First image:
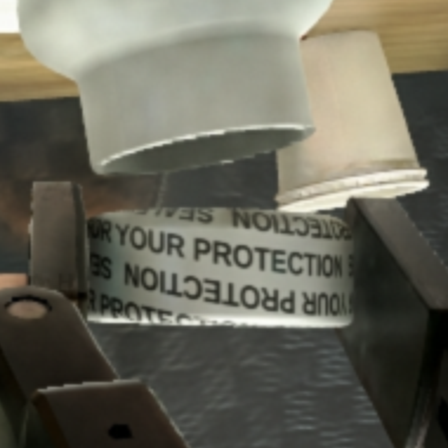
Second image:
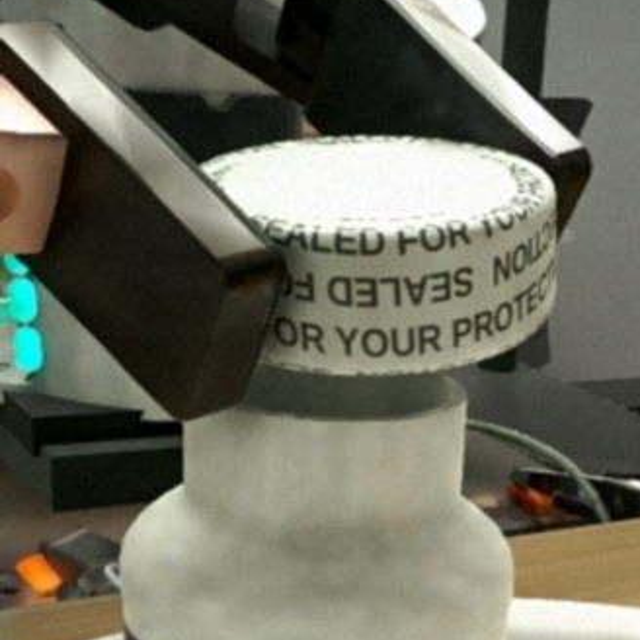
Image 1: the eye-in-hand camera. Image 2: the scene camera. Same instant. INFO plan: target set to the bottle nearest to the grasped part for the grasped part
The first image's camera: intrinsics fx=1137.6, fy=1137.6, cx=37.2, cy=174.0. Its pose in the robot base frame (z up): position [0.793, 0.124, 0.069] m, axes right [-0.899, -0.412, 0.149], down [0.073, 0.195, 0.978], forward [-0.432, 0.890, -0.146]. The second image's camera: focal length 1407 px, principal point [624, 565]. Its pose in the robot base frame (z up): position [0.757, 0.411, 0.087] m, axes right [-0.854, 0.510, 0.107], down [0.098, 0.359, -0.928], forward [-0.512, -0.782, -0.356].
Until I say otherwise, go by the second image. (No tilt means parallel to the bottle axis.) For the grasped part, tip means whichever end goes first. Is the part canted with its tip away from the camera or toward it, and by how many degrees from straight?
Tip away from the camera, 8.2°

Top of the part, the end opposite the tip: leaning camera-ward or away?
Camera-ward

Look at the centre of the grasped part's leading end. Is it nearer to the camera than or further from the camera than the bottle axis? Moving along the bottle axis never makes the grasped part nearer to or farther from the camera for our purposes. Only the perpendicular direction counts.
Nearer
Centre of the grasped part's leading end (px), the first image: [213, 219]
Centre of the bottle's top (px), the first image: [202, 152]
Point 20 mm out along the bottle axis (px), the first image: [226, 291]
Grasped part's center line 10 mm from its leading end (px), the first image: [212, 287]
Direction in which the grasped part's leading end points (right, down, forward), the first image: [0.02, -0.99, 0.12]
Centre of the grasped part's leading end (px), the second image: [377, 314]
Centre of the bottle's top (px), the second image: [328, 382]
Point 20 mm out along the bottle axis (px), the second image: [333, 206]
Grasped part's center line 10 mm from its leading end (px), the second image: [372, 225]
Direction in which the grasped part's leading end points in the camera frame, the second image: [-0.03, 0.87, 0.50]
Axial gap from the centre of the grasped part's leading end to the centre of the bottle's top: 9.1 mm
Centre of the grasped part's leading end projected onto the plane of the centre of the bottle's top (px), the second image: [373, 393]
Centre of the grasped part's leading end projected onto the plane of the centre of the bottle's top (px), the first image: [202, 158]
